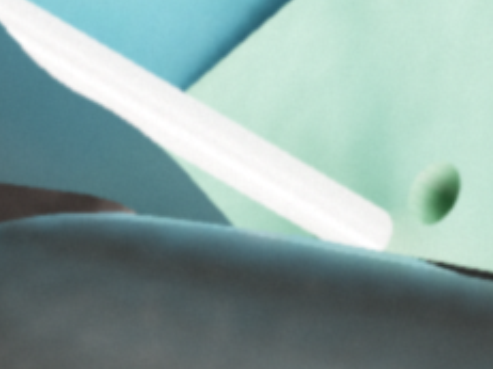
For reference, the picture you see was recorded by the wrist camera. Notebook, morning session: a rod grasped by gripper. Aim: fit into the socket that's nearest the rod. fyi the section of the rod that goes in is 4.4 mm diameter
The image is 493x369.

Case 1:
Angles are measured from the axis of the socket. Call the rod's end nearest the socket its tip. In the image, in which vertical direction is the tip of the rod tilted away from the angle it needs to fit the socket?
Down

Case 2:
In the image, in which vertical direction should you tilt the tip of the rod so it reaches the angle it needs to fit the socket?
Up

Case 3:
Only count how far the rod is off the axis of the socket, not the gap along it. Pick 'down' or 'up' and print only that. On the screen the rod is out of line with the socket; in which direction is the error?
down

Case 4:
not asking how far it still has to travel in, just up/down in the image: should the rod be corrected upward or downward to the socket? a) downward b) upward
b

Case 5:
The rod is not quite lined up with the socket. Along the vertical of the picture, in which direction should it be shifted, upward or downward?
Upward

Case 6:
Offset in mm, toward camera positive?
-3 mm

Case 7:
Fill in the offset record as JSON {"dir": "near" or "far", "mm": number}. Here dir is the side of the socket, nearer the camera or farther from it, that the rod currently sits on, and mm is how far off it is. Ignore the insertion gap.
{"dir": "far", "mm": 3}

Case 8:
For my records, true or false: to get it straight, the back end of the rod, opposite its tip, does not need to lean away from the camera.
True

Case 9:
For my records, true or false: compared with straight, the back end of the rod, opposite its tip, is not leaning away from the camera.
False

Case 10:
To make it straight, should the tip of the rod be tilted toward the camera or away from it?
The tip should be tilted 7° away from the camera.
